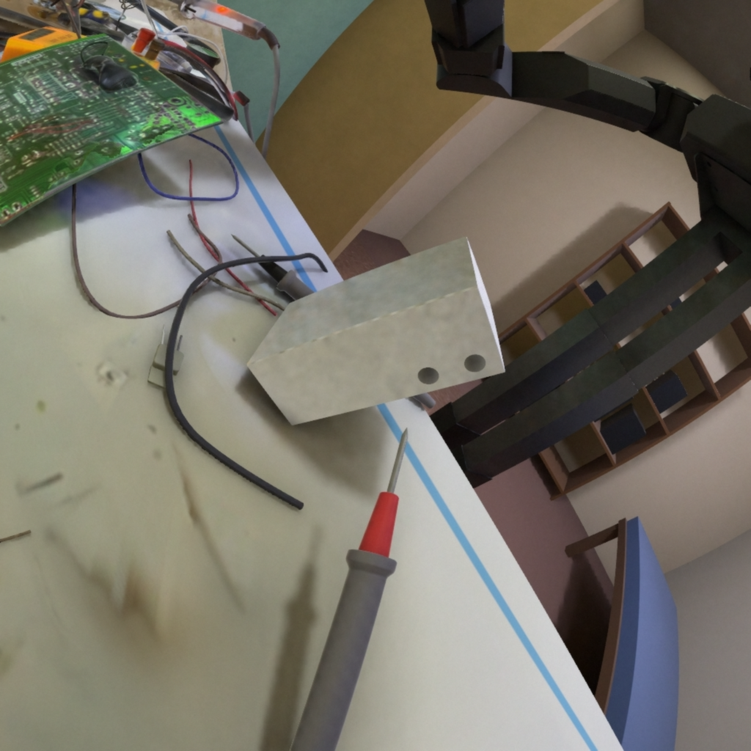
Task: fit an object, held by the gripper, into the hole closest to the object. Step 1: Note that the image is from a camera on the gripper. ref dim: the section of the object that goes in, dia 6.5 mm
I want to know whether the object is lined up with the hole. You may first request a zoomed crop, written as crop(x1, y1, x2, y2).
crop(320, 350, 520, 550)
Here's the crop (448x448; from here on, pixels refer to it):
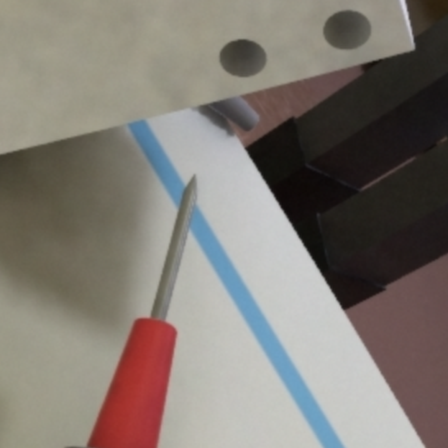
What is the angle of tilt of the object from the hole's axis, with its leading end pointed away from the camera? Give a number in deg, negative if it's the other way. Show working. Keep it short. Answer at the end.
If it were straight, the object would be seen about 46° from end-on
It's seen about 64° from end-on
Its tail end leans 64 - 46 = 18° away from the camera, so its leading end points towards the camera
=> -18
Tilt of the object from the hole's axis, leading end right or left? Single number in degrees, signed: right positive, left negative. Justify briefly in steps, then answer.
Leading end at (195, 172)
30 mm back along its center line: (139, 383)
If it were straight, that would be at (170, 361)
The difference has a component of 31.7 px left
At about 8.52 px/mm, that's 31.7 / 8.52 = 3.7 mm
Its tail end leans asin(3.7 / 30) = 7° that way, so its leading end points right
=> 7
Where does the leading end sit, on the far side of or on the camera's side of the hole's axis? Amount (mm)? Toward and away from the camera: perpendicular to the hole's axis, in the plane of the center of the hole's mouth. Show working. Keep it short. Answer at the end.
Leading end at (195, 172), hole at (242, 58)
Gap along the axis ≈ 24.6 mm
Pushed straight in, it lands at (208, 61)
Its miss has a component of 5.9 px away from the camera
Scale that way ≈ 5.0 px/mm
Offset = 5.9 / 5.0 = 1.2 mm
=> far side, 1.2 mm
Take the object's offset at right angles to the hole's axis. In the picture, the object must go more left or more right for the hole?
More right
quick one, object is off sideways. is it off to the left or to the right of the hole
to the left
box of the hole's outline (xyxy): [219, 39, 266, 77]
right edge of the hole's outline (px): (266, 60)
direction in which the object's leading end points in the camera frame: [0.26, -0.81, 0.53]
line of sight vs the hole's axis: 38°
